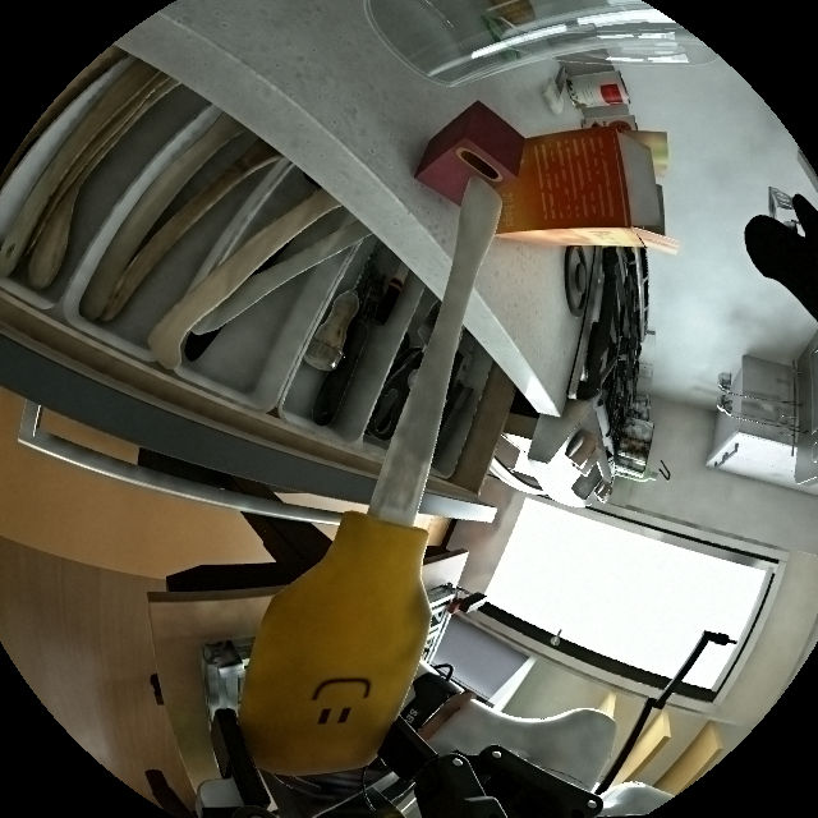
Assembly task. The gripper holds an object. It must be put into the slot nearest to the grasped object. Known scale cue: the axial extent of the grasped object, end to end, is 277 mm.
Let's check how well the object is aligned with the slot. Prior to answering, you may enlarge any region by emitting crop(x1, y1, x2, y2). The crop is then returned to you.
crop(330, 100, 580, 350)
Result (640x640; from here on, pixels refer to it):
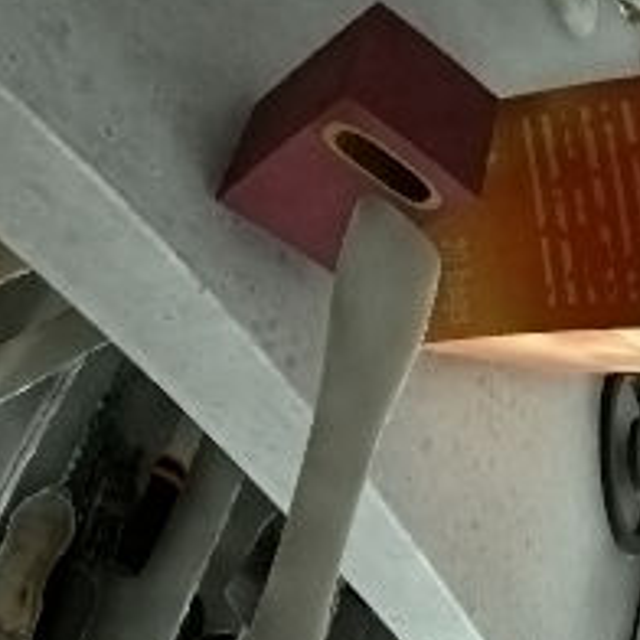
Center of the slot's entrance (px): (383, 167)
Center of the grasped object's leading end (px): (402, 225)
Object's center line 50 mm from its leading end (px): (360, 380)
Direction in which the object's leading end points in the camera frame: [0.28, -0.92, 0.26]
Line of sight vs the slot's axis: 44°
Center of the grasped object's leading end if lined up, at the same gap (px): (375, 194)
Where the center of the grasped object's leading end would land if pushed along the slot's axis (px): (409, 197)
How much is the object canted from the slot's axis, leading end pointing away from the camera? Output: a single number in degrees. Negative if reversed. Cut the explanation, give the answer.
14
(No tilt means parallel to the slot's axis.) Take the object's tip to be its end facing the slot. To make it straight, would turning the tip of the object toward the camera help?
Yes
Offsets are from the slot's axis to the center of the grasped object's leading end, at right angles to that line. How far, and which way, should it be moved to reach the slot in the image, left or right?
6.6 mm left
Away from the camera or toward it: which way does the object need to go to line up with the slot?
toward
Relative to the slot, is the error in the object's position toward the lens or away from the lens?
Away from the lens
